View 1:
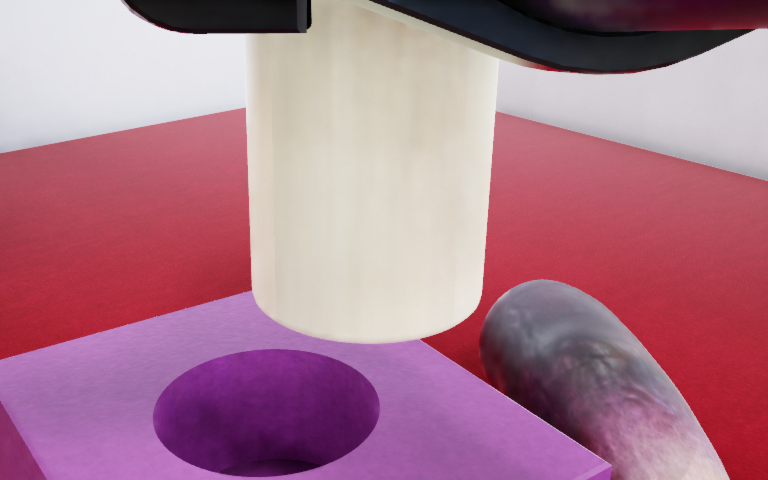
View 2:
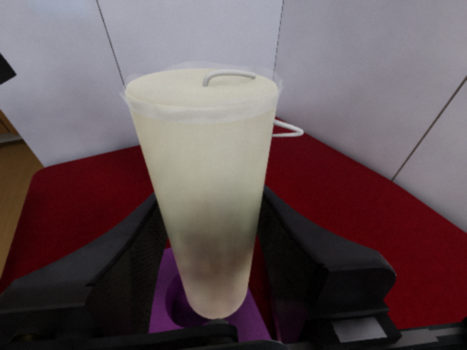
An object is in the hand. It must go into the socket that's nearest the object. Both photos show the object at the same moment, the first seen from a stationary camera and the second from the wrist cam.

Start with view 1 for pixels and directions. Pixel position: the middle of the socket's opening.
[268, 405]
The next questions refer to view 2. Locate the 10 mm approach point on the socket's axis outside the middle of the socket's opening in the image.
[192, 289]
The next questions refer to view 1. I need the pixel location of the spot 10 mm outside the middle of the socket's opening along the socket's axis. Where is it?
[267, 367]
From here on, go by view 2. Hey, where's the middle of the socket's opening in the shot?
[193, 293]
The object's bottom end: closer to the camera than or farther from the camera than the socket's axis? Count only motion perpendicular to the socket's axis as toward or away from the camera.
closer
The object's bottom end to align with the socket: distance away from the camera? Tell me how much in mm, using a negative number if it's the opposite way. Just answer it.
9
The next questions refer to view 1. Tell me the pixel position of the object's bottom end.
[367, 293]
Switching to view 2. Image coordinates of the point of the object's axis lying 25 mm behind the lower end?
[216, 268]
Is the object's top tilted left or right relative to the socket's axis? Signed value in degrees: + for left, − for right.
-1
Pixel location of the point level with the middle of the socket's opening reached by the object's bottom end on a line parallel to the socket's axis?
[217, 296]
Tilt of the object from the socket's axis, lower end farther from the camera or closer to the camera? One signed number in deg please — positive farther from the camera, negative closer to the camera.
-1
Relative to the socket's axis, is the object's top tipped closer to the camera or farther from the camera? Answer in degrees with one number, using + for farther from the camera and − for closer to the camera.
1
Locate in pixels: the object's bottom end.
[216, 283]
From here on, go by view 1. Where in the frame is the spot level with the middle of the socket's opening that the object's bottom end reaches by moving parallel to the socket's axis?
[364, 400]
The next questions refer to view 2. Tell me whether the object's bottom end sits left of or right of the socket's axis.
right
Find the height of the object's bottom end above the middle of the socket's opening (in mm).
27
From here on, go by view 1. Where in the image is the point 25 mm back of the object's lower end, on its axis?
[369, 182]
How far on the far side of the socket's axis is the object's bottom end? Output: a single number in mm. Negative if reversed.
1
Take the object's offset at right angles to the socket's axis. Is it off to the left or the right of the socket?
right
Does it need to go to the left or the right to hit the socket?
left
